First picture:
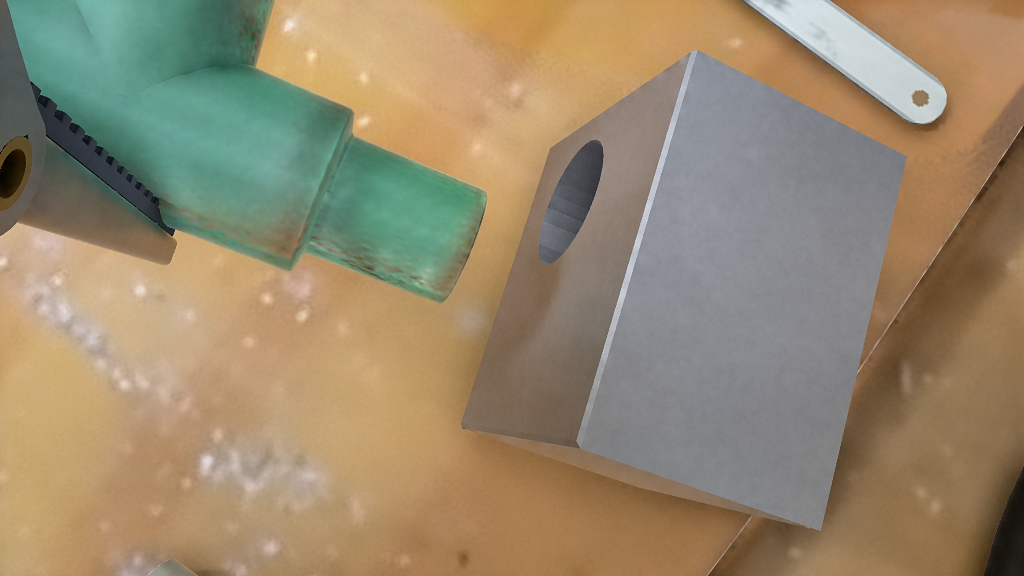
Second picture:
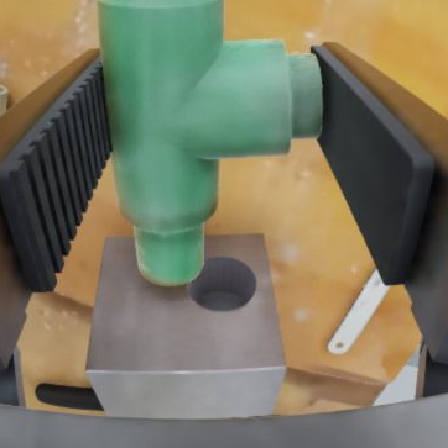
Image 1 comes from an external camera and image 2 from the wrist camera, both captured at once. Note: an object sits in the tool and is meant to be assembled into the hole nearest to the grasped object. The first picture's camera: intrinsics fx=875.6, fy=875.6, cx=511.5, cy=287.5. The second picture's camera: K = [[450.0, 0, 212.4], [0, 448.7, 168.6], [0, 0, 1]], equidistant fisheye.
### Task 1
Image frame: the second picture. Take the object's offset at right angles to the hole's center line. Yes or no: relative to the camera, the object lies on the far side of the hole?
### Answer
No

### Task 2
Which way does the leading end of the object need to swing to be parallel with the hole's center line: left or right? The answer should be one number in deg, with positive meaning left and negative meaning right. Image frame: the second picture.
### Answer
-1

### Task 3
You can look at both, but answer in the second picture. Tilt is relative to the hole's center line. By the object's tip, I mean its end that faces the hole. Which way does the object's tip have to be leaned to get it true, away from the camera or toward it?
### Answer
Away

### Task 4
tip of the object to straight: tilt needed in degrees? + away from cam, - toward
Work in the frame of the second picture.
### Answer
+4°

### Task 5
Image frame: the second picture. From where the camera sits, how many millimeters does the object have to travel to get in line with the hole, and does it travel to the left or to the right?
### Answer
16 mm, to the right

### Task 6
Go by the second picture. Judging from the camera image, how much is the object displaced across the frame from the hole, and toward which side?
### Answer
16 mm toward the left
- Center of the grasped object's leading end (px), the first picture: (464, 248)
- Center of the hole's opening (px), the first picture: (569, 202)
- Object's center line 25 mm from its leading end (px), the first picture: (317, 190)
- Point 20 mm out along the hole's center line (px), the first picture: (466, 157)
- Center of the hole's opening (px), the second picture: (221, 282)
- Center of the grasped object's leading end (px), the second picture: (170, 263)
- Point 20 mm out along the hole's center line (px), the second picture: (222, 242)
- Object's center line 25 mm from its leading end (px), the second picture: (166, 197)
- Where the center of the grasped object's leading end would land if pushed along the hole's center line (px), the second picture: (174, 294)
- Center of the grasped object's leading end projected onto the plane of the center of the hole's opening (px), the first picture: (552, 283)
